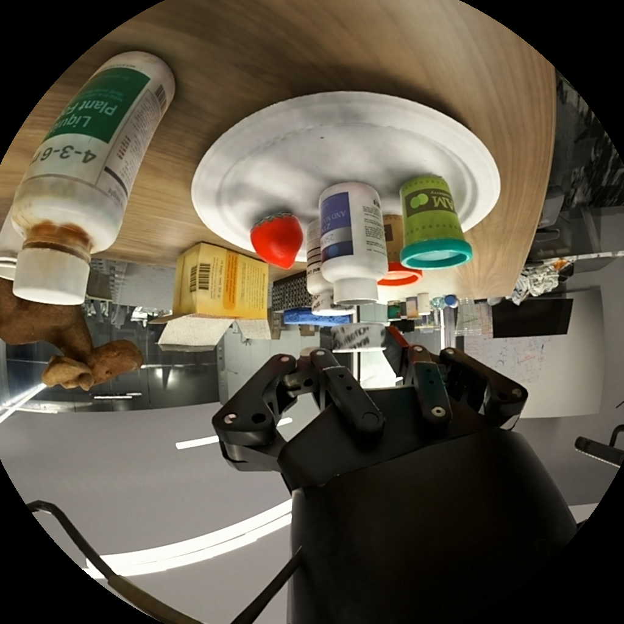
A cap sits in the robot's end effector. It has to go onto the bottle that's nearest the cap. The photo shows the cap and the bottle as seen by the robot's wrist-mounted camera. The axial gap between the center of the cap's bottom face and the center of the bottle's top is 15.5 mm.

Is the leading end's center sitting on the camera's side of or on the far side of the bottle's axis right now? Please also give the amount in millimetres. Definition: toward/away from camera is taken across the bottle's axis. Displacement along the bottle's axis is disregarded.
Hard to tell from this view: somewhere between 1.0 mm to the far side and 22.0 mm to the far side. I'd look again from closer, or from another side.
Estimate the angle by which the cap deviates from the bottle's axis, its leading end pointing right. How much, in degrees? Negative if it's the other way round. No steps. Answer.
-1
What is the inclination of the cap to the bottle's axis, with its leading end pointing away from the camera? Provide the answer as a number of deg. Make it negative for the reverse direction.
+5
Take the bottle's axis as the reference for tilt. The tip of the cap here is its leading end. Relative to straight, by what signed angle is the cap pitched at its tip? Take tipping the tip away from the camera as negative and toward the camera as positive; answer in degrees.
-5°
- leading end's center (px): (357, 325)
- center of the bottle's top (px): (356, 302)
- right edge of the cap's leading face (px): (384, 324)
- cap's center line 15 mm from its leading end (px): (358, 347)
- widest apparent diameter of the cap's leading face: 53 px
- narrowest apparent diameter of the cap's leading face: 6 px
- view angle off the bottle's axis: 82°
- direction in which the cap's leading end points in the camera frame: [-0.02, -0.98, 0.18]
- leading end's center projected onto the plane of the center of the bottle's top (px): (357, 304)
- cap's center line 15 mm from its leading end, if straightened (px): (358, 347)
